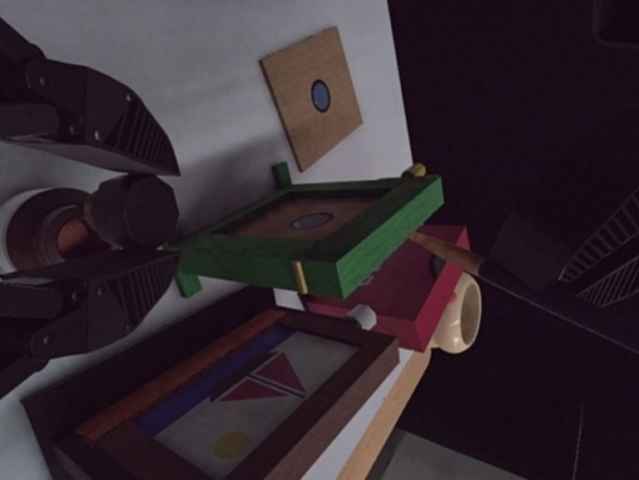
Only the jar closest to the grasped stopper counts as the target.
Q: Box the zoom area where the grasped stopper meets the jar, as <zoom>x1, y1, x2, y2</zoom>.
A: <zoom>30, 120, 200, 290</zoom>
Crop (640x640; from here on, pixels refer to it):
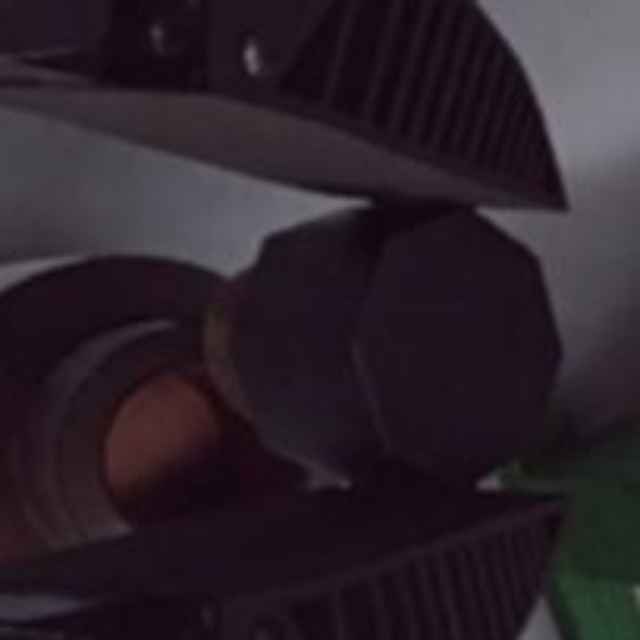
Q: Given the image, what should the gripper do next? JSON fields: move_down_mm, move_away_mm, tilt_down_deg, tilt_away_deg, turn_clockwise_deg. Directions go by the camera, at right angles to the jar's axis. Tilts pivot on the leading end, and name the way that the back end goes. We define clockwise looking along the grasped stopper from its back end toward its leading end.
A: {"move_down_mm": 14.3, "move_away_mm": 0.7, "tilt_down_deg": 0, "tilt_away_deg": -17, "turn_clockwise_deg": 0}
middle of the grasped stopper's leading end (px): (274, 343)
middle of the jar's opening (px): (211, 456)
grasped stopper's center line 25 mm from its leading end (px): (440, 348)
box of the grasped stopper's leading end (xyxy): [198, 257, 343, 427]
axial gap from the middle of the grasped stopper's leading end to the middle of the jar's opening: 17.1 mm
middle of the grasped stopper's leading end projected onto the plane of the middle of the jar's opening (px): (211, 343)
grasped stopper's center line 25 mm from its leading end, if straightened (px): (381, 343)
